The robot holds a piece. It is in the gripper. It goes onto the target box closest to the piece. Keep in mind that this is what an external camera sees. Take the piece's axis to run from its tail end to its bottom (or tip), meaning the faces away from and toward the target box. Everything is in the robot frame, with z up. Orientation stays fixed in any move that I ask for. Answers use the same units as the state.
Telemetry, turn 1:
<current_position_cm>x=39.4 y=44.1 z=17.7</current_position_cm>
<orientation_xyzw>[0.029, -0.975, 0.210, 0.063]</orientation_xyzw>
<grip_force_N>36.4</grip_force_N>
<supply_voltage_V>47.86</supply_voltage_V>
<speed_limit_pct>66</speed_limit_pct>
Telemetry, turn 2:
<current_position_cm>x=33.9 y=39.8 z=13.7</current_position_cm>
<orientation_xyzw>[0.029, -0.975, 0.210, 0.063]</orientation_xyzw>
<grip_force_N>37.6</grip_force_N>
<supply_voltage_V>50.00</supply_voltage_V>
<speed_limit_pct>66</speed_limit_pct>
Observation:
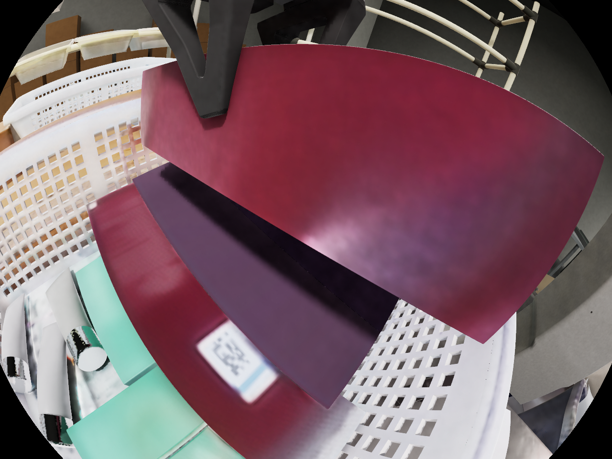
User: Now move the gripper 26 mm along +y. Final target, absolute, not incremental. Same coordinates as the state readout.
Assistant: x=33.9 y=42.4 z=13.7
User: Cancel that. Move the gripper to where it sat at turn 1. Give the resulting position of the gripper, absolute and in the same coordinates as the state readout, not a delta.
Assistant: x=39.4 y=44.1 z=17.7
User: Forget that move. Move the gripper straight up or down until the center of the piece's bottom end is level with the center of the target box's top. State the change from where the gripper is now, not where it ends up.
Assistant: x=0.0 y=0.0 z=-4.8
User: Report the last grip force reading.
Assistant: 37.6 N
